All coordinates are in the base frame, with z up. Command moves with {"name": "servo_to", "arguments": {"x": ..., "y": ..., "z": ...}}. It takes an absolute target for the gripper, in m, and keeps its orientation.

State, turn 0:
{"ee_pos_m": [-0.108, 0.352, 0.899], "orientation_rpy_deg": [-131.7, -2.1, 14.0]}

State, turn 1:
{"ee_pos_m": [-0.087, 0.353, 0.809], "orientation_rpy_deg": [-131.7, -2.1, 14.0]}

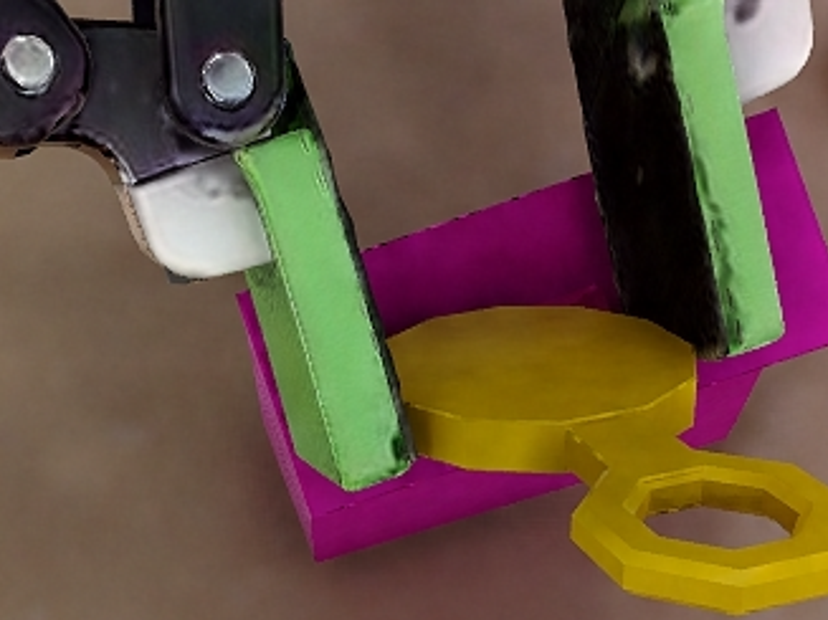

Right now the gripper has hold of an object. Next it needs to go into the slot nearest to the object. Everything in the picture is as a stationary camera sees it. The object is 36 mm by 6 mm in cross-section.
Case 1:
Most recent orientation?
[-131.7, -2.1, 14.0]
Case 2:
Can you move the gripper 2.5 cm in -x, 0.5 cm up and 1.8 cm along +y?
{"name": "servo_to", "arguments": {"x": -0.112, "y": 0.371, "z": 0.814}}
